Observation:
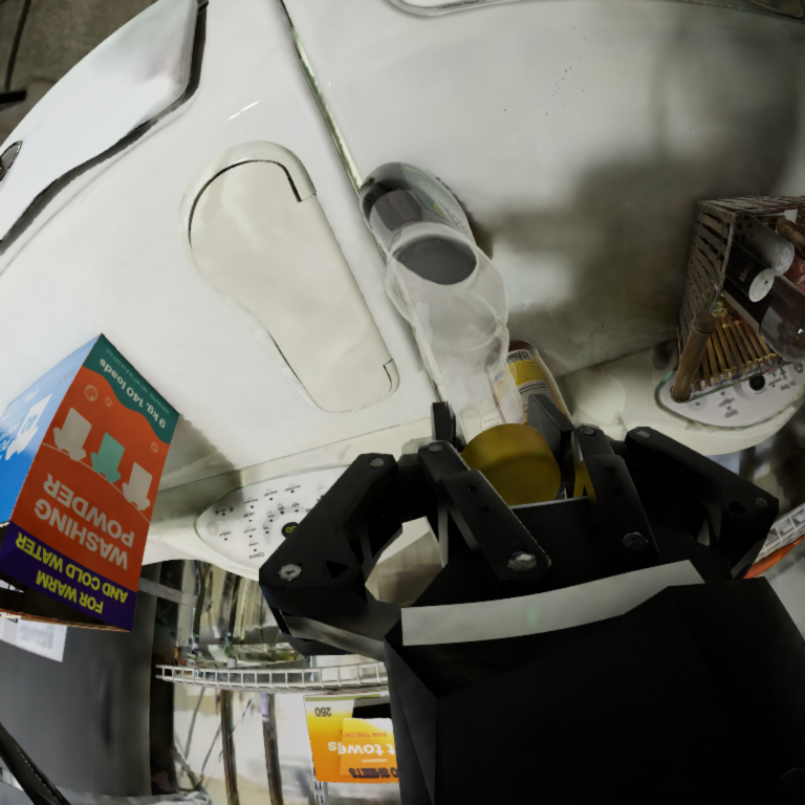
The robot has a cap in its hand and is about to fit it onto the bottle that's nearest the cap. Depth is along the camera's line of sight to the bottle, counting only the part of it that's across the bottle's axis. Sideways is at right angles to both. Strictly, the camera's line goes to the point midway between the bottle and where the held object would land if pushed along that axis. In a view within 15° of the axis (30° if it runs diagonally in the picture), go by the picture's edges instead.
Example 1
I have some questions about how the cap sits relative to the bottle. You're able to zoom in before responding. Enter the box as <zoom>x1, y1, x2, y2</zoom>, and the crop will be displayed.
<zoom>410, 360, 590, 540</zoom>
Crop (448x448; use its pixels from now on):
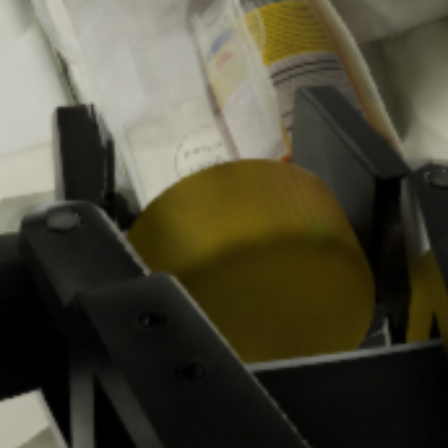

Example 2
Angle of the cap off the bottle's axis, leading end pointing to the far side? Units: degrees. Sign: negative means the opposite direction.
+18

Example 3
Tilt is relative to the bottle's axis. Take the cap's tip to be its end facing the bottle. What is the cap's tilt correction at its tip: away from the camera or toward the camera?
The tip needs 18° toward the camera.

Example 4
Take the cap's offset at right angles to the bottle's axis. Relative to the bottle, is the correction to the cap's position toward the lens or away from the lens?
Toward the lens

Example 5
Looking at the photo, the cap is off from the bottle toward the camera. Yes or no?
No
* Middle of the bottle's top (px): [196, 142]
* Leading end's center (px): [234, 254]
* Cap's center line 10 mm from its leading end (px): [249, 298]
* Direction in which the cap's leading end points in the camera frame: [-0.02, -0.51, 0.86]

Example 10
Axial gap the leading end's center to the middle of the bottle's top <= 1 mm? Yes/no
No
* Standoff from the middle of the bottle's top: 17 mm
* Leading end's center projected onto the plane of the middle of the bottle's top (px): [205, 164]
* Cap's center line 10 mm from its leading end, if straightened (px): [251, 311]
